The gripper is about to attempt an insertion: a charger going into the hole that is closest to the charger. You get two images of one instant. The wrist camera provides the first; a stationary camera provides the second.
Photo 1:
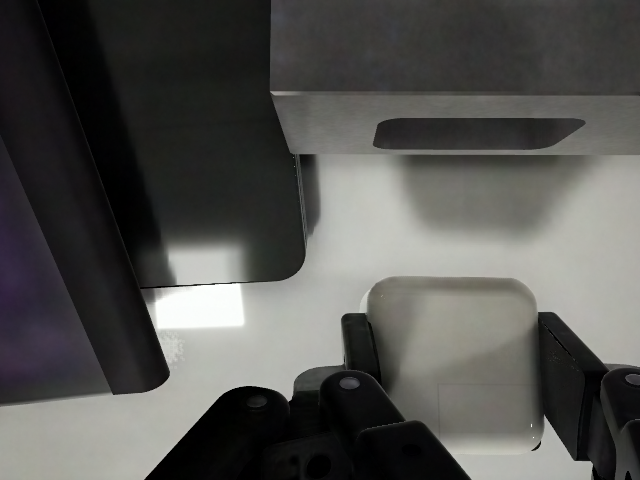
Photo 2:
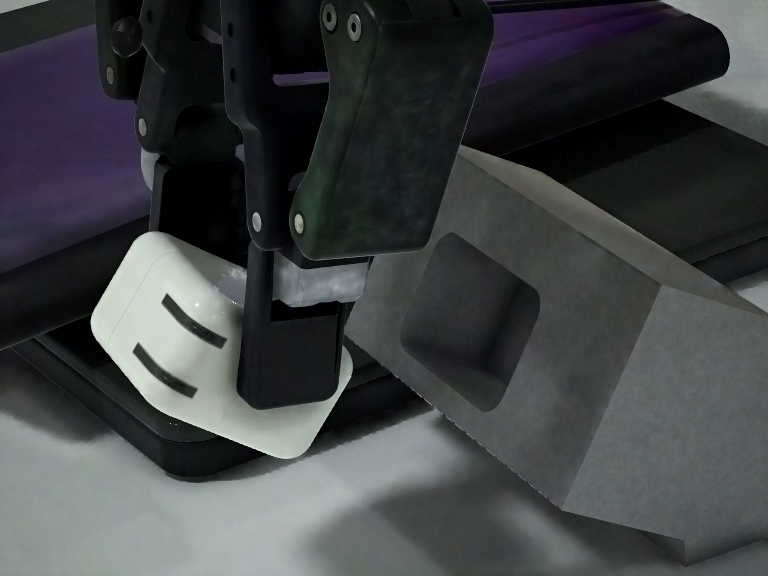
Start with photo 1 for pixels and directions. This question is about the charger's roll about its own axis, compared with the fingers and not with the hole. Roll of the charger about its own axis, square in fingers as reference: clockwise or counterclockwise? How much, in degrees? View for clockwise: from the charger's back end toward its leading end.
3° clockwise
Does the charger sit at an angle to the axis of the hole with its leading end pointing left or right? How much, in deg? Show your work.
Leading end at [443, 281]
30 mm back along its center line: [446, 390]
If it were straight, that would be at [443, 389]
The difference has a component of 2.7 px right
At about 3.72 px/mm, that's 2.7 / 3.72 = 0.7 mm
Its back end leans asin(0.7 / 30) = 1° that way, so its leading end points left
=> 1° left
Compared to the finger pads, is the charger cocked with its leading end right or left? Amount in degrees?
1° right
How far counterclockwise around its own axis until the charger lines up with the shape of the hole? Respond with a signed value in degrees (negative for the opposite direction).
4
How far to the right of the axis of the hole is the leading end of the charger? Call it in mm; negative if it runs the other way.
-7.5
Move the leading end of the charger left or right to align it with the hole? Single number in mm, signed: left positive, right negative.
-7.5
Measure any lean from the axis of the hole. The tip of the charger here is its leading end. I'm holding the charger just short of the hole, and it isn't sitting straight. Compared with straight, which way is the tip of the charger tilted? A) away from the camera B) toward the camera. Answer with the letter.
A
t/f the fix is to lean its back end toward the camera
false
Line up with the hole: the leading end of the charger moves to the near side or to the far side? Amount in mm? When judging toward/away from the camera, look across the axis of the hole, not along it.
23.1 mm to the near side
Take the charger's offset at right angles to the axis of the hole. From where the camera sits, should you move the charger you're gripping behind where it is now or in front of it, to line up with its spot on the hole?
In front
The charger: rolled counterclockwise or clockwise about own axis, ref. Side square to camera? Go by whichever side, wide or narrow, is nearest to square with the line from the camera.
Clockwise
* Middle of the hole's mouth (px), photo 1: [471, 135]
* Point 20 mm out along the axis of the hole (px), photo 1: [472, 216]
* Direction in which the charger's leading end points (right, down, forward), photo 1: [0.01, -0.98, 0.20]
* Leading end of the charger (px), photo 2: [298, 376]
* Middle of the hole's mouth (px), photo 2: [467, 320]
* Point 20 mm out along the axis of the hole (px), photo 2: [399, 300]
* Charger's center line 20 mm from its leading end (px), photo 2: [230, 348]
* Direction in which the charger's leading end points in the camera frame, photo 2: [0.74, 0.34, 0.58]
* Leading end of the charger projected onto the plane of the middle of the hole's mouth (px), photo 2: [421, 409]
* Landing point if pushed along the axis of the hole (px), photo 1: [442, 156]
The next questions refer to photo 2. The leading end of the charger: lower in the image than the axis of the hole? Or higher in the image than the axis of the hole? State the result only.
Lower
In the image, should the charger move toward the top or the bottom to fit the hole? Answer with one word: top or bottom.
top
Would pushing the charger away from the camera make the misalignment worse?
Yes
